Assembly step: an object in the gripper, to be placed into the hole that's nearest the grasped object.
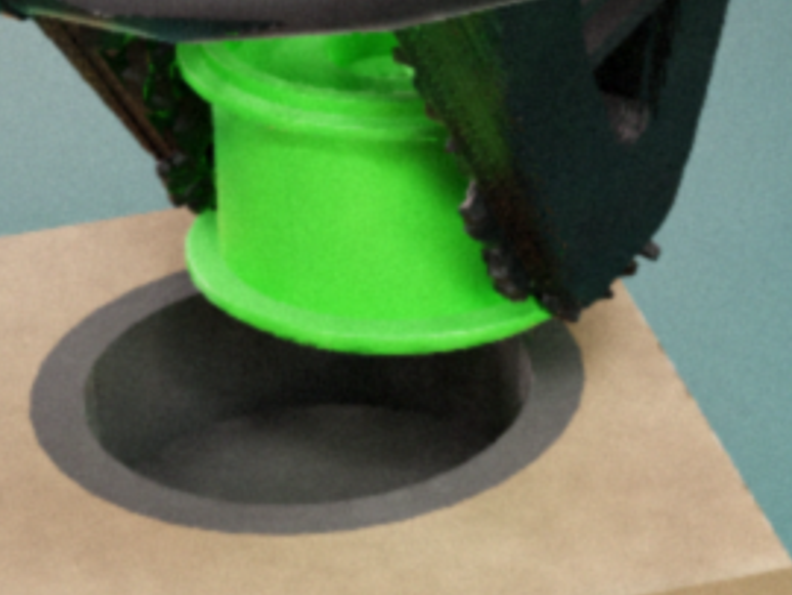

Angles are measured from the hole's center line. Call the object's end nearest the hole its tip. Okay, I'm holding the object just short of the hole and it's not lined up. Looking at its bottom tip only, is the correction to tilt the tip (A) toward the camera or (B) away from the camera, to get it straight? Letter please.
B
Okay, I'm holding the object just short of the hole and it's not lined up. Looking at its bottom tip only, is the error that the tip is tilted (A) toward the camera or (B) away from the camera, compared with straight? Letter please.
A
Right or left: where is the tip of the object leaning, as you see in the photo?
left
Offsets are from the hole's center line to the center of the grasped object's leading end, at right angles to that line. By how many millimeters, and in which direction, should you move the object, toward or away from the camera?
7.3 mm toward the camera
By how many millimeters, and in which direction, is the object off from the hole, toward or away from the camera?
7.3 mm away from the camera
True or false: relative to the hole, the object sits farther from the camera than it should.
True
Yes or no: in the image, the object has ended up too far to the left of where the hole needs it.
No
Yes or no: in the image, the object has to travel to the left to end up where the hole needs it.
Yes
